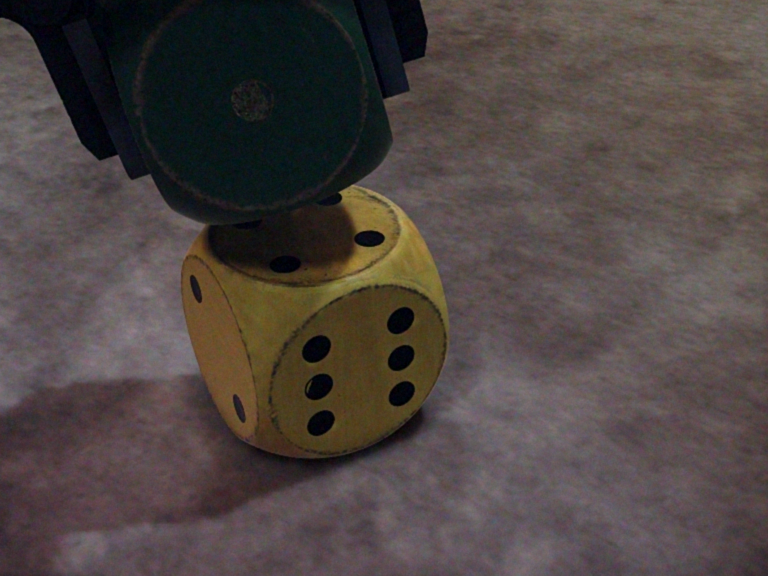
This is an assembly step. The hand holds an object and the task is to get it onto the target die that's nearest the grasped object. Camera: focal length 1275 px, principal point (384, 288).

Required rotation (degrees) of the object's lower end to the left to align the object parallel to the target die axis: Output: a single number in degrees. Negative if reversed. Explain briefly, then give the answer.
Lower end at (288, 180)
30 mm back along its center line: (243, 51)
If it were straight, that would be at (279, 54)
The difference has a component of 35.8 px to the left
At about 4.78 px/mm, that's 35.8 / 4.78 = 7.5 mm
Its top leans asin(7.5 / 30) = 14° that way, so its lower end points to the right
Answer: 14
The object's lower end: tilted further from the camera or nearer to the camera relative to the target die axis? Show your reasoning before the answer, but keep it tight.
If it were straight, the object would be seen about 61° from end-on
It's seen about 74° from end-on
Its top leans 74 - 61 = 13° further from the camera, so its lower end points nearer to the camera
Answer: Nearer
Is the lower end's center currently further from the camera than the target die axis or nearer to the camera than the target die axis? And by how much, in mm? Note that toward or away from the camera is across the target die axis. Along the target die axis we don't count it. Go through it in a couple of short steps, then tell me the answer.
Lower end at (288, 180), target die at (307, 229)
Gap along the axis ≈ 14.2 mm
Pushed straight on, it lands at (291, 235)
Its miss has a component of 4.6 px nearer to the camera
Scale that way ≈ 2.3 px/mm
Offset = 4.6 / 2.3 = 2.0 mm
Answer: Nearer, 2.0 mm
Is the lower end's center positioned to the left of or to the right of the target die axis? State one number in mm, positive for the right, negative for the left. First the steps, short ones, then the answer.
Lower end at (288, 180), target die at (307, 229)
Gap along the axis ≈ 14.2 mm
Pushed straight on, it lands at (291, 235)
Its miss has a component of 15.8 px to the left
Scale that way ≈ 4.39 px/mm
Offset = 15.8 / 4.39 = 3.6 mm
Answer: -3.6
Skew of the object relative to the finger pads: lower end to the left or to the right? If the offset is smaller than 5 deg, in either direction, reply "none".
none
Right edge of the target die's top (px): (411, 223)
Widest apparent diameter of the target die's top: 209 px
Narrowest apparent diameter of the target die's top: 109 px
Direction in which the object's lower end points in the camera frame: [0.29, 0.88, 0.37]
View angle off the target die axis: 58 deg
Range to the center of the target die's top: 29.3 cm
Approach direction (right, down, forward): [0.02, 0.83, 0.56]
